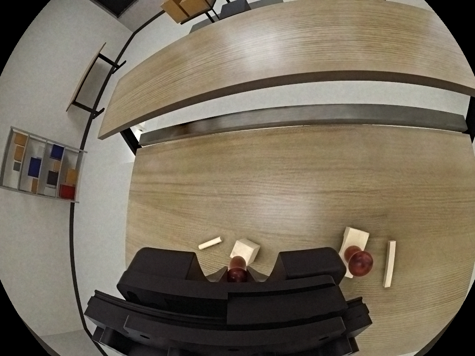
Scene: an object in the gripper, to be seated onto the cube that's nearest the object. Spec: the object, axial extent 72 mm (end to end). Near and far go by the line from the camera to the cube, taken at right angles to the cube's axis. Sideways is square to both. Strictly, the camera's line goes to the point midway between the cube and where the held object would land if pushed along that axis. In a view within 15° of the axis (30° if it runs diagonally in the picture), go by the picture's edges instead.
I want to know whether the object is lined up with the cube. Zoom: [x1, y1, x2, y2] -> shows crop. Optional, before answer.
[180, 190, 300, 310]
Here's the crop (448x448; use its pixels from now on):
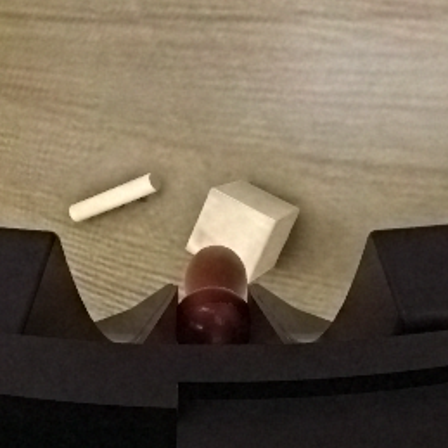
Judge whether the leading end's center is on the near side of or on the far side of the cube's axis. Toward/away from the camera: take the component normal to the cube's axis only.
near side
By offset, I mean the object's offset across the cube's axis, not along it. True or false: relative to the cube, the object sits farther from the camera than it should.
False
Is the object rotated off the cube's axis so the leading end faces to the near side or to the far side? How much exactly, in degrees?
far side, 23 degrees
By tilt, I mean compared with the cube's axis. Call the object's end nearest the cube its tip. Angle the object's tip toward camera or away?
toward
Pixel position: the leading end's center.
(216, 270)
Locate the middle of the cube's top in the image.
(228, 236)
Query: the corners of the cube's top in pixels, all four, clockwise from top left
(210, 187), (276, 221), (246, 286), (183, 250)
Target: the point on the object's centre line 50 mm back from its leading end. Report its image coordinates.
(215, 311)
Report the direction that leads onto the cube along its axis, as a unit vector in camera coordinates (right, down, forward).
[0.42, 0.19, 0.89]
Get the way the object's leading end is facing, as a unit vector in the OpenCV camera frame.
[0.01, 0.26, 0.97]
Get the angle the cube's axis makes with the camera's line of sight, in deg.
27 degrees
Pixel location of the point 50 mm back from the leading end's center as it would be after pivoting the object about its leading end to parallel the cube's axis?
(134, 313)
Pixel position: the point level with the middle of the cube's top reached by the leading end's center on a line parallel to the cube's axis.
(259, 246)
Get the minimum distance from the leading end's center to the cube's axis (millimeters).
13 mm
